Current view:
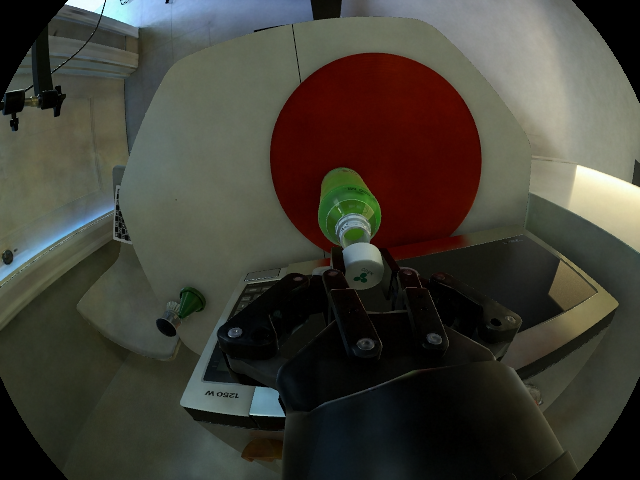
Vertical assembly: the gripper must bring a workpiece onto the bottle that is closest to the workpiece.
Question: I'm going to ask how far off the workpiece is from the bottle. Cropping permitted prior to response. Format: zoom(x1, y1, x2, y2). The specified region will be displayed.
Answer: zoom(310, 190, 410, 290)
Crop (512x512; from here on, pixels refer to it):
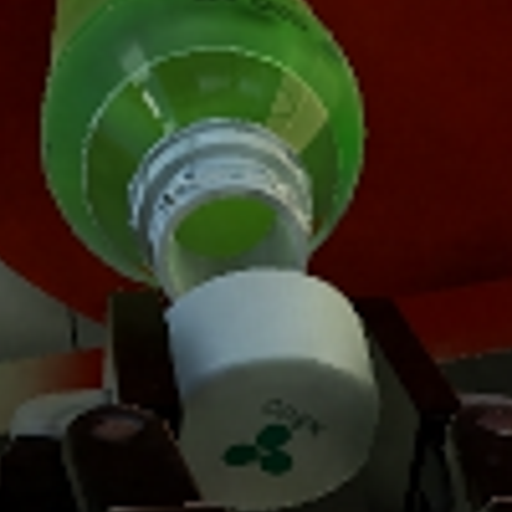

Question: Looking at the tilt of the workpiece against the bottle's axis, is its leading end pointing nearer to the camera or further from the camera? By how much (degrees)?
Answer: 14° nearer

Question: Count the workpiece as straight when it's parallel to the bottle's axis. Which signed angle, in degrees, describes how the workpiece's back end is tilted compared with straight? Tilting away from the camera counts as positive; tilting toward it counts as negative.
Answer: +14°

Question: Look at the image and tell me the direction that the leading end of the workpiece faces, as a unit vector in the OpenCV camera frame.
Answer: [0.01, -0.62, 0.78]

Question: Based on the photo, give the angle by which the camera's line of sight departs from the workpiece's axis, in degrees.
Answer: 44

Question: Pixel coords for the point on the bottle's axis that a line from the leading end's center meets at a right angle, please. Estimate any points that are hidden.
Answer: (253, 349)

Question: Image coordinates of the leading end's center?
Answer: (255, 348)

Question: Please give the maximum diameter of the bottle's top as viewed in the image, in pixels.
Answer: 156

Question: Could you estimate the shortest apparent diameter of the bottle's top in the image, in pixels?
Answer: 139

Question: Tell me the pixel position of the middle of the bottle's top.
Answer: (232, 257)

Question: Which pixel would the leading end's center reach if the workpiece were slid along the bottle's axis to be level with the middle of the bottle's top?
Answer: (233, 257)

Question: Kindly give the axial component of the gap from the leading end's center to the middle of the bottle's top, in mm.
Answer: 30.0

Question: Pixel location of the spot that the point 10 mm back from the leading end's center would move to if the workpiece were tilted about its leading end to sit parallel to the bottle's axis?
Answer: (263, 385)

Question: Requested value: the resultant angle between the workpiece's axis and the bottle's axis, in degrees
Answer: 14

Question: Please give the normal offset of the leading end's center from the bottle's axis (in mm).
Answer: 0.3
